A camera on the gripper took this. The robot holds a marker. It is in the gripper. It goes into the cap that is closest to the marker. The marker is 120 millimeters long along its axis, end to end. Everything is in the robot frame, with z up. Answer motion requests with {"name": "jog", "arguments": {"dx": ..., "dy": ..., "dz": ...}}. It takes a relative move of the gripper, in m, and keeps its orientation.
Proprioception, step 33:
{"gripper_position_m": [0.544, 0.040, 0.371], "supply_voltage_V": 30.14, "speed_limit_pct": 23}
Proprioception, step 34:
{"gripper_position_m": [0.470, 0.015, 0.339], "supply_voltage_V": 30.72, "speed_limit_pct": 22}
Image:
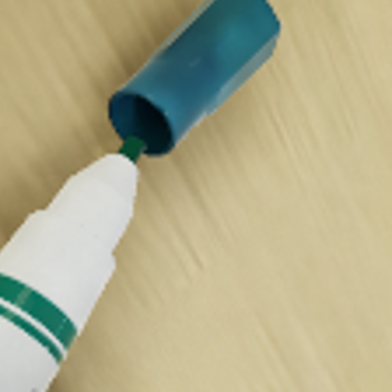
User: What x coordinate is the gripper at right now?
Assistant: 0.470
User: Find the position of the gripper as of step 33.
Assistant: [0.544, 0.040, 0.371]
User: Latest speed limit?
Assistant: 22%
